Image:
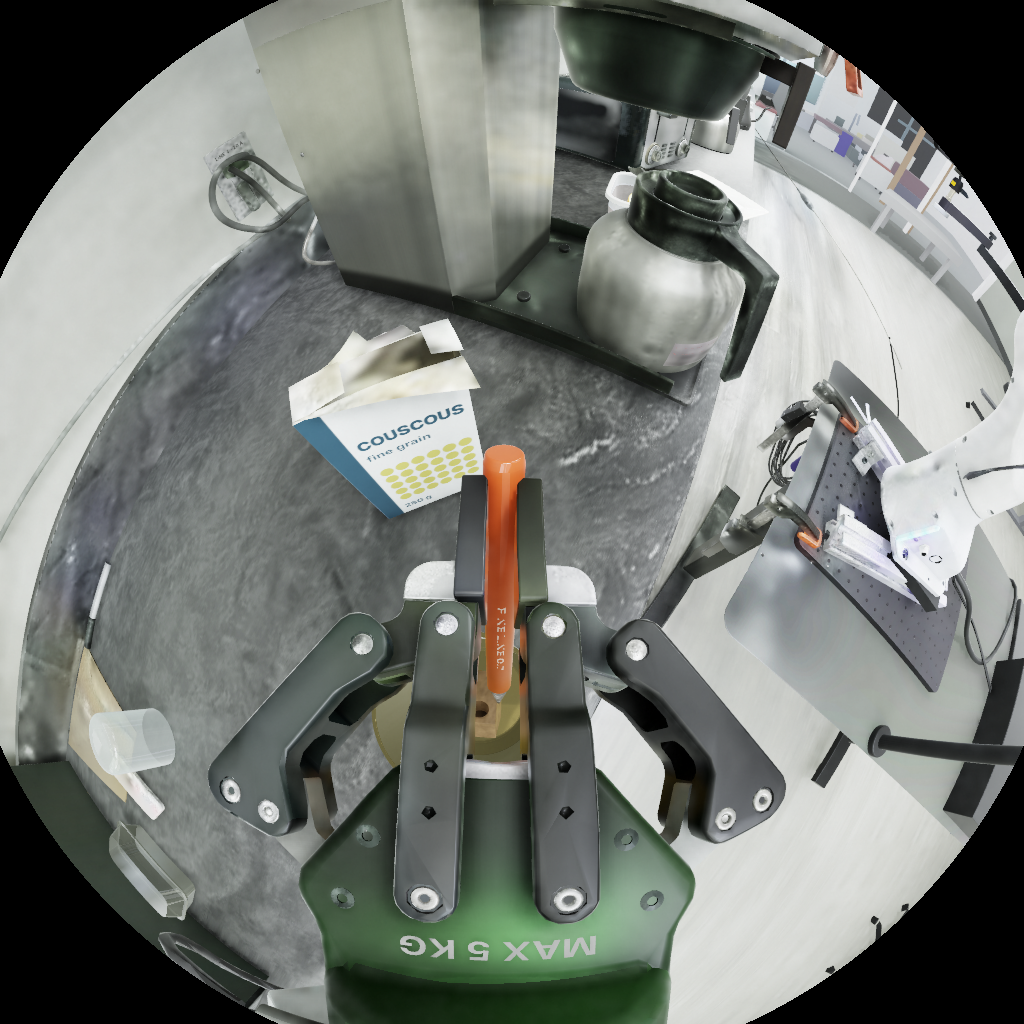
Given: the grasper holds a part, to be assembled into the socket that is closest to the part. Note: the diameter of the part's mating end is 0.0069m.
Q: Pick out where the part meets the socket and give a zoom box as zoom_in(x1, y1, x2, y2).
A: zoom_in(430, 670, 550, 790)
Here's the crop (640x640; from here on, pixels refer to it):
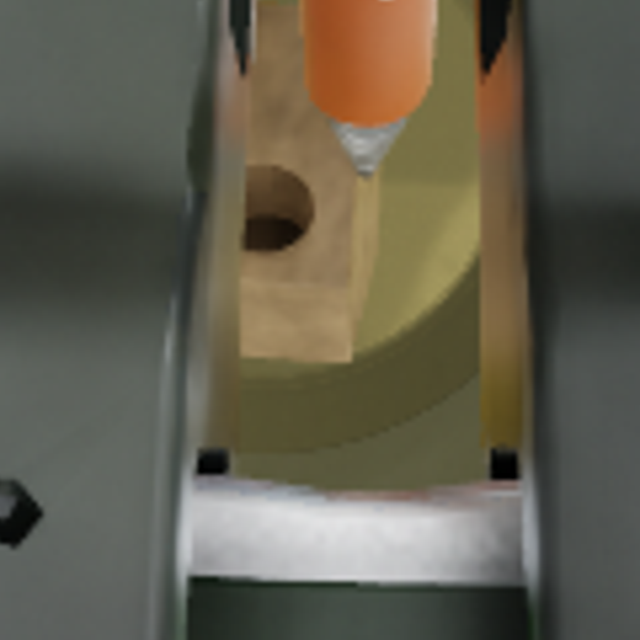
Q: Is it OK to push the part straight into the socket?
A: Not yet. Swing the part's rear end 4.9 degrees away from the camera, pivoting on its leading end. Shift the part 11.2 mm left and 9.4 mm away from the camera. Then guide it straight in.
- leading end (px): (365, 174)
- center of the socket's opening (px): (261, 208)
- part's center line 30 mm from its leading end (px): (367, 34)
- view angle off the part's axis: 25.7 degrees
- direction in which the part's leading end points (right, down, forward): [-0.03, 0.81, 0.59]
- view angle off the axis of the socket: 29.7 degrees
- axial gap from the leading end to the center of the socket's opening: 23.2 mm
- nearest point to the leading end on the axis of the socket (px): (253, 101)
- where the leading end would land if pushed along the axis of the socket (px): (364, 276)
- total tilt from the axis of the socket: 4.9 degrees
